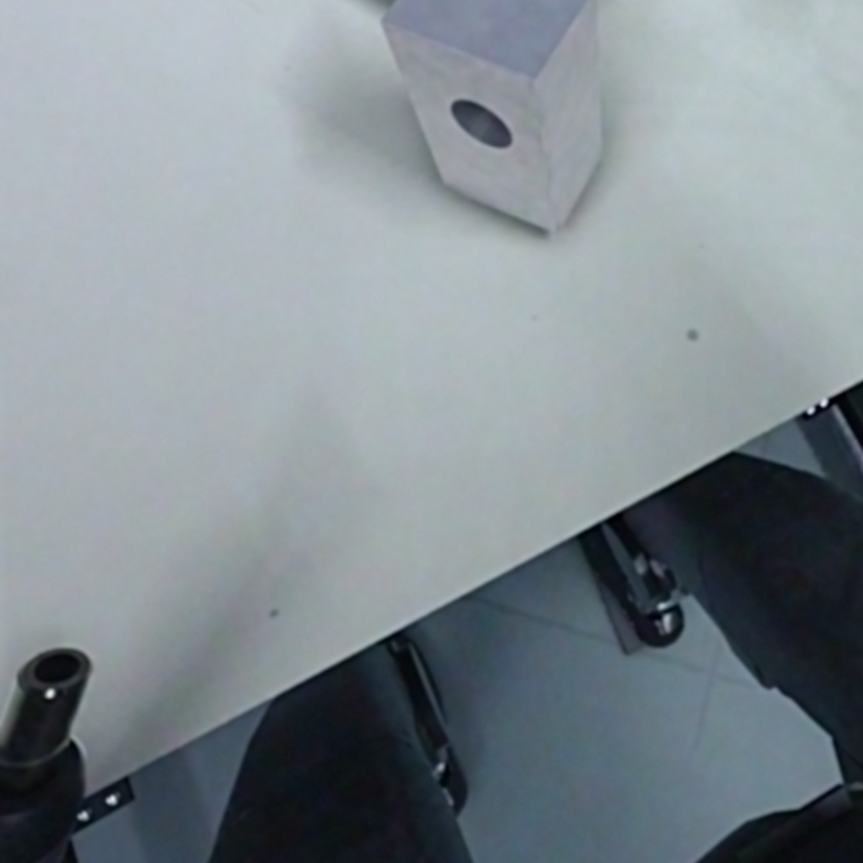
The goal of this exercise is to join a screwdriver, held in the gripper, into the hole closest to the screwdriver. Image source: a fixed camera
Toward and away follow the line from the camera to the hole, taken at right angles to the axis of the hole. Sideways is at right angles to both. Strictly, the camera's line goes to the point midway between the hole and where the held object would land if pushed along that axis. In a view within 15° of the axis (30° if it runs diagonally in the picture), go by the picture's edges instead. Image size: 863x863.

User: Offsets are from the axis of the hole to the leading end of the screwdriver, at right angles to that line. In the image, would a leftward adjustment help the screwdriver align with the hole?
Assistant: No

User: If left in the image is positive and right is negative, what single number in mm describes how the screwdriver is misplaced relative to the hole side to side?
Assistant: +6.3 mm

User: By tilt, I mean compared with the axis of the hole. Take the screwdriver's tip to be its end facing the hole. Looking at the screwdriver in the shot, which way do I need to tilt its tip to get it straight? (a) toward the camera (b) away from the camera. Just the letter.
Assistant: b

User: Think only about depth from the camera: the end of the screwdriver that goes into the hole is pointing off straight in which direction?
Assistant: Toward the camera

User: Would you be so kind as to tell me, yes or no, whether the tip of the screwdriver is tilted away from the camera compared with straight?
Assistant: No

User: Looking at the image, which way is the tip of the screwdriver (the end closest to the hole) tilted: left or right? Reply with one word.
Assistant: left

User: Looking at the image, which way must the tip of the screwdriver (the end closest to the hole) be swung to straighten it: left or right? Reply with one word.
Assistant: right

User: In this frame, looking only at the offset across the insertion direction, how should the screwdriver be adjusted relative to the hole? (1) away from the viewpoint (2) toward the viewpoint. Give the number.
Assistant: 1
